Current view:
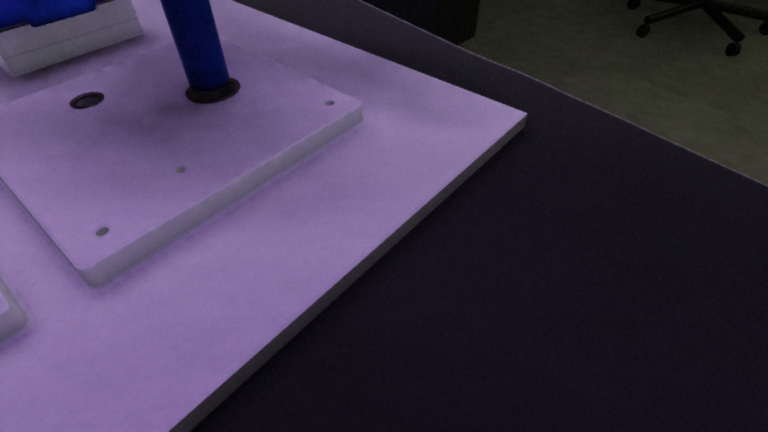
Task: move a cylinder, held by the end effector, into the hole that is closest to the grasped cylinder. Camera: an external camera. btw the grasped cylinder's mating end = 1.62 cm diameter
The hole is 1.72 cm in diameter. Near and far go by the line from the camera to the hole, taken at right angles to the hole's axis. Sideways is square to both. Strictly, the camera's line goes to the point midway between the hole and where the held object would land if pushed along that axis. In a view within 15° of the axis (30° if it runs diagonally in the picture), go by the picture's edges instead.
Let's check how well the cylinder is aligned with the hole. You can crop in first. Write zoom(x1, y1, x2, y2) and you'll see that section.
zoom(120, 0, 300, 180)
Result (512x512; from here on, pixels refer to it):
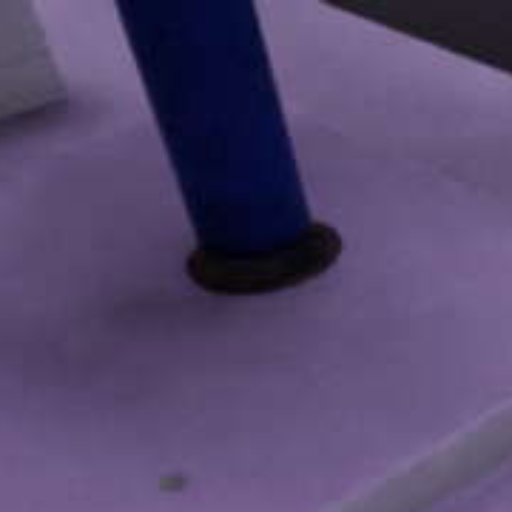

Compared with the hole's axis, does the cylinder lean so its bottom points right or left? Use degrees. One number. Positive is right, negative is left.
-1

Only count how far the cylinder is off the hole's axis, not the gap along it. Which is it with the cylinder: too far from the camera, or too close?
Too far from the camera, 1.6 mm.

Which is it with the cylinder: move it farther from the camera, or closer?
Move it closer to the camera, 1.6 mm.

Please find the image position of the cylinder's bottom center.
x=257, y=237

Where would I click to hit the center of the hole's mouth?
x=265, y=254

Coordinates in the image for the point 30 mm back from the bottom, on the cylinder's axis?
x=191, y=20

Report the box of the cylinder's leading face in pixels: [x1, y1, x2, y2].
[199, 210, 314, 265]

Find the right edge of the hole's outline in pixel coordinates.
x=325, y=241

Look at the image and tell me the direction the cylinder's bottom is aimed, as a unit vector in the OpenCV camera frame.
[-0.01, 0.70, 0.71]

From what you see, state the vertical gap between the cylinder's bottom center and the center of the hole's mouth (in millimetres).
2.0 mm

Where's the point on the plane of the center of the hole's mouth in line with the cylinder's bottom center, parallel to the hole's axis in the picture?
x=261, y=249

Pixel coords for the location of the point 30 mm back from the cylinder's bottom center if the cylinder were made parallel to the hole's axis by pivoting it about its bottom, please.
x=187, y=20

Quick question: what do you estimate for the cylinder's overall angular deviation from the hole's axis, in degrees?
1°
